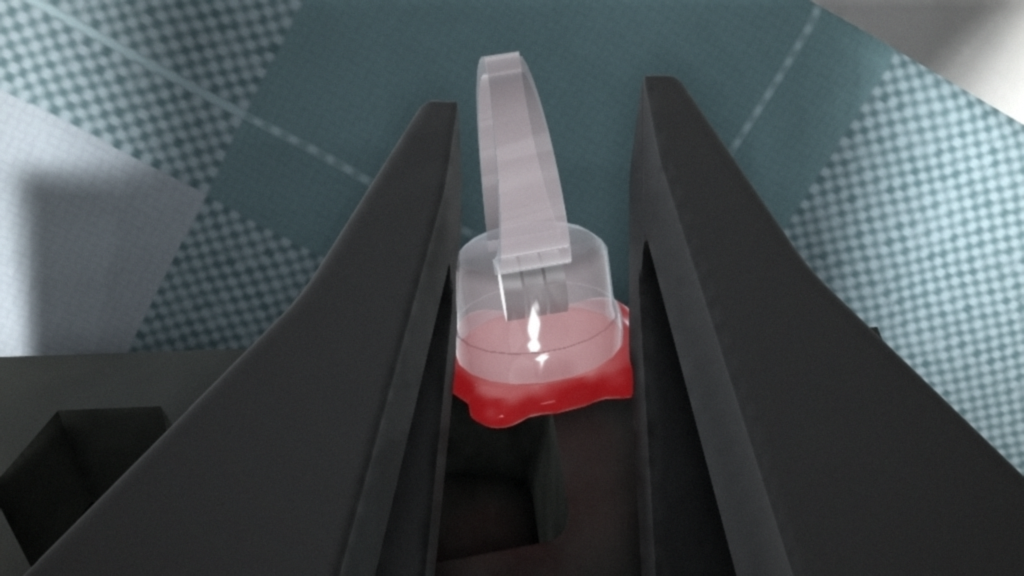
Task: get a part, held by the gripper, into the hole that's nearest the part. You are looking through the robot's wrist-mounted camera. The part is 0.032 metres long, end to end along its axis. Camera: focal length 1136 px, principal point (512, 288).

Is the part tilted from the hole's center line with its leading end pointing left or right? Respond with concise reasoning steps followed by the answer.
Leading end at (545, 371)
30 mm back along its center line: (508, 78)
If it were straight, that would be at (589, 152)
The difference has a component of 92.2 px left
At about 11.71 px/mm, that's 92.2 / 11.71 = 7.9 mm
Its rear end leans asin(7.9 / 30) = 15° that way, so its leading end points right
So: right

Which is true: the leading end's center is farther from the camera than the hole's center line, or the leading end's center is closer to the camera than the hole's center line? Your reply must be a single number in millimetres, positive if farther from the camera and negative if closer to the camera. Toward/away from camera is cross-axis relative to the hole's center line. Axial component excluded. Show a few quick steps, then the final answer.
Leading end at (545, 371), hole at (463, 464)
Gap along the axis ≈ 12.4 mm
Pushed straight in, it lands at (531, 438)
Its miss has a component of 36.7 px farther from the camera
Scale that way ≈ 7.92 px/mm
Offset = 36.7 / 7.92 = 4.6 mm
So: 4.6

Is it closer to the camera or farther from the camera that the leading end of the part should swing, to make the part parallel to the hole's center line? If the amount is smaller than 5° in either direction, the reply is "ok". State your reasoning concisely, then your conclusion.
If it were straight, the part would be seen about 37° from end-on
It's seen about 62° from end-on
Its rear end leans 62 - 37 = 25° farther from the camera, so its leading end points closer to the camera
So: farther

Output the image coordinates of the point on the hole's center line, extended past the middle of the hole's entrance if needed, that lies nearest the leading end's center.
(471, 398)
